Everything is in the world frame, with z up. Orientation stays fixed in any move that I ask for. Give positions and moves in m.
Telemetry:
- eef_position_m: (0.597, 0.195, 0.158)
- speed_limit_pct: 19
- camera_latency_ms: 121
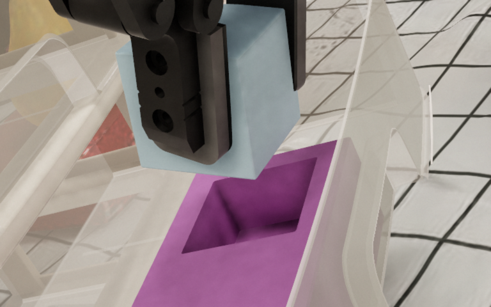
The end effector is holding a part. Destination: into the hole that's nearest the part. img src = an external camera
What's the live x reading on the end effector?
0.597

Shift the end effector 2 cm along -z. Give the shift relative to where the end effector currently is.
(0.000, 0.000, -0.020)
